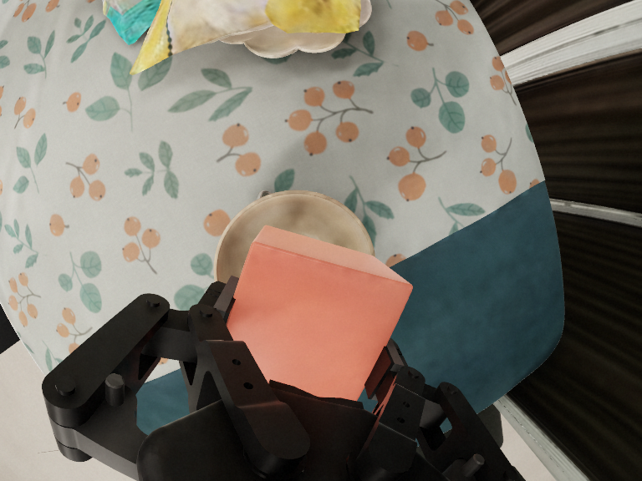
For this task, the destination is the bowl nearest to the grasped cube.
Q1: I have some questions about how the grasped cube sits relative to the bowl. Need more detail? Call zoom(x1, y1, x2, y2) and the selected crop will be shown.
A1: zoom(140, 120, 480, 460)
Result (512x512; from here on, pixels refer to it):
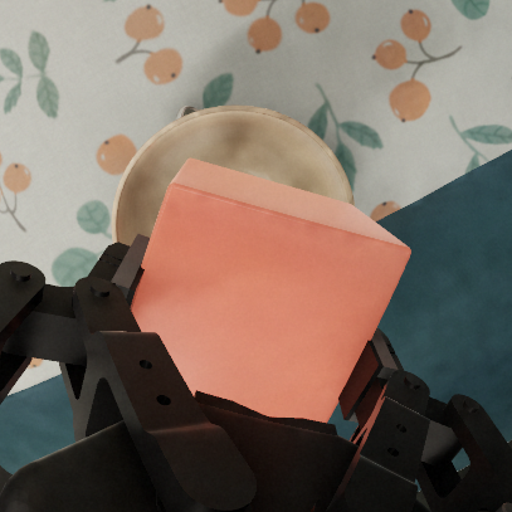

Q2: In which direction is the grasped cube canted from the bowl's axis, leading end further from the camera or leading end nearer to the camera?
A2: further

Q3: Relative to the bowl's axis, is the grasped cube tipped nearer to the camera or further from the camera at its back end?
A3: nearer

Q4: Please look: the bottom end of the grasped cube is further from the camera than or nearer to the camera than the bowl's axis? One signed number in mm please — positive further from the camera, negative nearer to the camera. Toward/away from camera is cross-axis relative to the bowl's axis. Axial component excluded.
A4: 6
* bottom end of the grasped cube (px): [240, 261]
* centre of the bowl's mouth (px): [235, 232]
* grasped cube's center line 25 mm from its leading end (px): [243, 283]
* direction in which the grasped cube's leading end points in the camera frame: [-0.11, -0.15, 0.98]
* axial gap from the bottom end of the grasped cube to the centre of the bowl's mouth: 24 mm
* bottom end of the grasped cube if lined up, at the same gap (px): [238, 248]
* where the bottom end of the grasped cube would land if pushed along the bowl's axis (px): [238, 244]
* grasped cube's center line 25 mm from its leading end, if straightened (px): [244, 285]
